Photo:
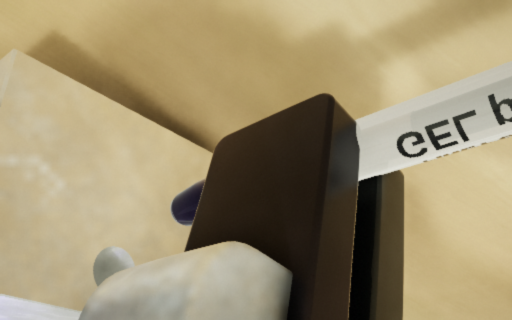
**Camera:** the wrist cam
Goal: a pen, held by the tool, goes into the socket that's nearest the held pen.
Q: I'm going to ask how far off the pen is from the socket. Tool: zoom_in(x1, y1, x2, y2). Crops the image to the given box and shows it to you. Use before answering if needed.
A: zoom_in(10, 90, 240, 320)
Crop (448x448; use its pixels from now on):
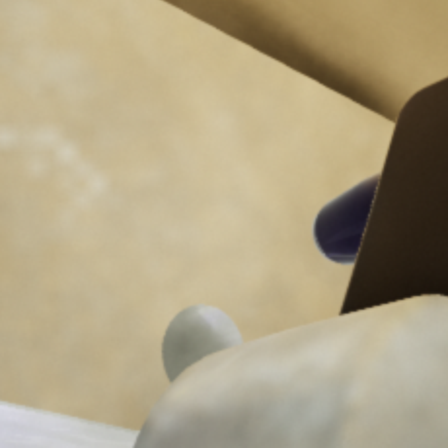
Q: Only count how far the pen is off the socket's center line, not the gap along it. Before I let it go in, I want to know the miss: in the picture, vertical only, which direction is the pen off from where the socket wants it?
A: Up
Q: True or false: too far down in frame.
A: False
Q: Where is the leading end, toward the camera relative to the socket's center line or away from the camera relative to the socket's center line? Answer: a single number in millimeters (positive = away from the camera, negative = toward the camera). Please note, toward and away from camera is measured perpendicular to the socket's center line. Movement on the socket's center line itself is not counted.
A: -4
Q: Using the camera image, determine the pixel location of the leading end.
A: (328, 236)
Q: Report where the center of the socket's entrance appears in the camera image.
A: (204, 353)
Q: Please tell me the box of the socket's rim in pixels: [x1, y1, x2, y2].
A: [161, 304, 244, 403]
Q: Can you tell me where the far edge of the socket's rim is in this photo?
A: (242, 340)
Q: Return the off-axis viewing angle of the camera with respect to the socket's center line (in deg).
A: 36
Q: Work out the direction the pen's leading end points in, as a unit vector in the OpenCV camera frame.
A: [-0.76, 0.28, 0.59]
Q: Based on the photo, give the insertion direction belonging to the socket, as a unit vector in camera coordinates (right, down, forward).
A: [-0.75, 0.29, 0.60]
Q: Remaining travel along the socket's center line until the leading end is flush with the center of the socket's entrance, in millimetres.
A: 27 mm
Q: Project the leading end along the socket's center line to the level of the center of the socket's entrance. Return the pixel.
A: (158, 296)
